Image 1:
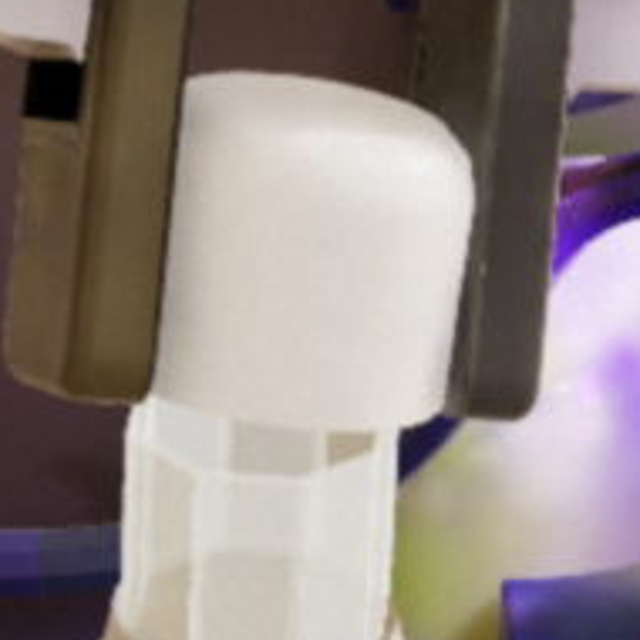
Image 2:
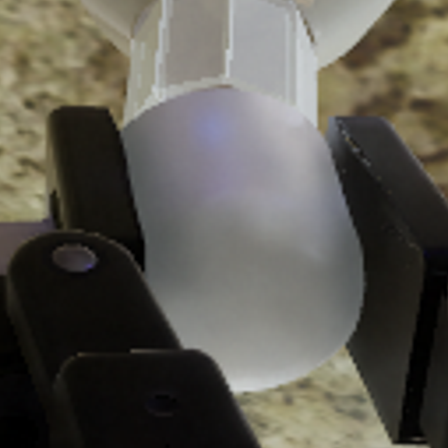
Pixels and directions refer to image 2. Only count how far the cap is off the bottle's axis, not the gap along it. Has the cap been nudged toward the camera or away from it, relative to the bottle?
Away from it
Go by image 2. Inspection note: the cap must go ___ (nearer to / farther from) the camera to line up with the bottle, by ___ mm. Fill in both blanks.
Nearer to, 1.9 mm
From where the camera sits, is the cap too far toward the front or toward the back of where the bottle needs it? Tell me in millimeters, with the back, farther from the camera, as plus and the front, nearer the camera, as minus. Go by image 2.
+1.9 mm
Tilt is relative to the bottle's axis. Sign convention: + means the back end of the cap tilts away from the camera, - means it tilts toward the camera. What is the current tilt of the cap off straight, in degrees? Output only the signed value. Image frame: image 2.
-9
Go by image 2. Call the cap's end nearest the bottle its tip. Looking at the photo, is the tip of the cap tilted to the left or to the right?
To the left.
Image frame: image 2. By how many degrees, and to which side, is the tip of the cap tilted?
11° to the left
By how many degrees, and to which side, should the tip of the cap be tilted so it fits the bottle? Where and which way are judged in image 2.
11° to the right
